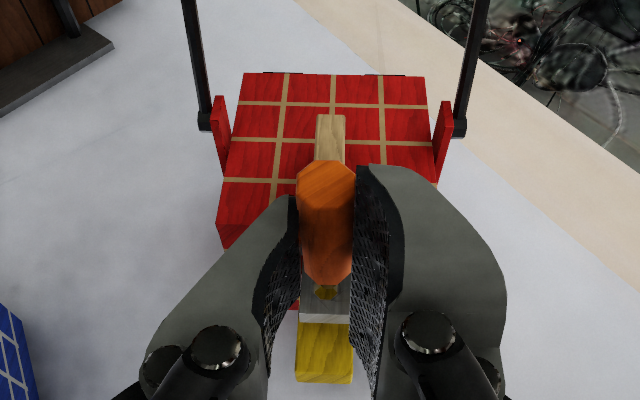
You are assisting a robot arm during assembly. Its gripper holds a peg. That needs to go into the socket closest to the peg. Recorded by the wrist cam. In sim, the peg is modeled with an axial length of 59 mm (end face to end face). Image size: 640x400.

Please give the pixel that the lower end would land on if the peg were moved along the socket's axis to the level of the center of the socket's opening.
[328, 287]

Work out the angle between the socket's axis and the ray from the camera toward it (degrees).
26

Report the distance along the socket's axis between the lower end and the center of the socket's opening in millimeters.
2.4 mm

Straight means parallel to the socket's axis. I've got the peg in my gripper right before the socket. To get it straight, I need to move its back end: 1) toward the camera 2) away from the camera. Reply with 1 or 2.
2

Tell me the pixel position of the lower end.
[328, 284]

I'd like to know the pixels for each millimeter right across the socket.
3.2

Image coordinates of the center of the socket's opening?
[325, 287]

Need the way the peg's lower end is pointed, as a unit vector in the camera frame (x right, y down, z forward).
[0.02, 0.51, 0.86]

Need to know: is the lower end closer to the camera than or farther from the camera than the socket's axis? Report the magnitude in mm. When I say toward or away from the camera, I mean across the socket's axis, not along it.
0.1 mm farther

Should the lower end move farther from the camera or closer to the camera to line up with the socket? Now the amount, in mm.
0.1 mm closer

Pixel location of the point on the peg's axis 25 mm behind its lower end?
[327, 249]

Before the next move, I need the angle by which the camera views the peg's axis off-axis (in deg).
21

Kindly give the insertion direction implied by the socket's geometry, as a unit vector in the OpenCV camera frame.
[0.01, 0.59, 0.81]
